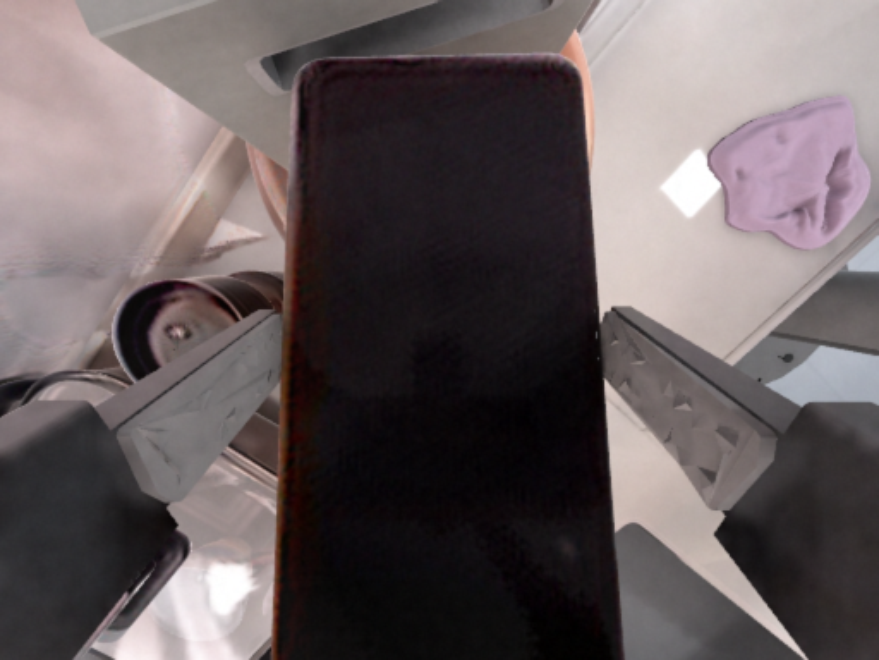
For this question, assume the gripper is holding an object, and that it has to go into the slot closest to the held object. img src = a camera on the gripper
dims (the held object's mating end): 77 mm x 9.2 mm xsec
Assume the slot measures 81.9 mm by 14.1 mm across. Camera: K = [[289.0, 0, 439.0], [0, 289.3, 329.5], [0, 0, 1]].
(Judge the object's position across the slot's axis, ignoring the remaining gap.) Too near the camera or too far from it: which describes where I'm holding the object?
Too far from it.
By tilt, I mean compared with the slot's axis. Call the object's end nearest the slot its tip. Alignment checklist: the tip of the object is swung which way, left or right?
right
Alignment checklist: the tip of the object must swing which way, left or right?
left
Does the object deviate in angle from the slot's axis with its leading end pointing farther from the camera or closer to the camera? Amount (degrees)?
farther, 21°
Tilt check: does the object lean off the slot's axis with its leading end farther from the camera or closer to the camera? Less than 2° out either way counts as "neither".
farther
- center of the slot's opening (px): (413, 32)
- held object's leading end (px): (435, 67)
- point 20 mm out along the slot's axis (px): (434, 113)
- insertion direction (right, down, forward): [-0.28, -0.94, -0.22]
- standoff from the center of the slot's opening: 9.1 mm
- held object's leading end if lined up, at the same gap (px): (423, 70)
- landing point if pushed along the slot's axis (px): (425, 29)
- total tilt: 24°
